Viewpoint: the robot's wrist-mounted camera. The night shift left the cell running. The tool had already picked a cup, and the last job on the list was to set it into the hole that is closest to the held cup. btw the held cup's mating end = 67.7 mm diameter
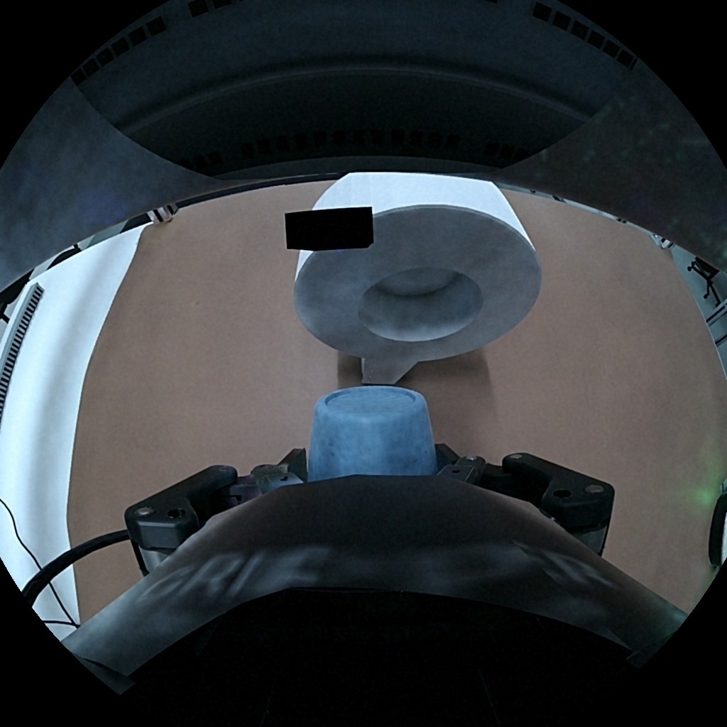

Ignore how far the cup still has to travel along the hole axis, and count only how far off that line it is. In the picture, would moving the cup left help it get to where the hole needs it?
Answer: No

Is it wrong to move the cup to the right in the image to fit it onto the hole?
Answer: No

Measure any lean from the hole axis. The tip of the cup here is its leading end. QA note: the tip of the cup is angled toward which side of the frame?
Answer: Right

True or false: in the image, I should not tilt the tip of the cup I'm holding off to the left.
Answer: False

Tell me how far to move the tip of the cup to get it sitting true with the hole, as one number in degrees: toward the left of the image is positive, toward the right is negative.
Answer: 2.9°

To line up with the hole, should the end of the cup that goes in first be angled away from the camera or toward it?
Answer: away

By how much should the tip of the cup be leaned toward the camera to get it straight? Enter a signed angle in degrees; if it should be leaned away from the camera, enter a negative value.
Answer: -33.5°

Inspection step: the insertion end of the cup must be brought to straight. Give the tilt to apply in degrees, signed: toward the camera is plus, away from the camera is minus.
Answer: -33.5°
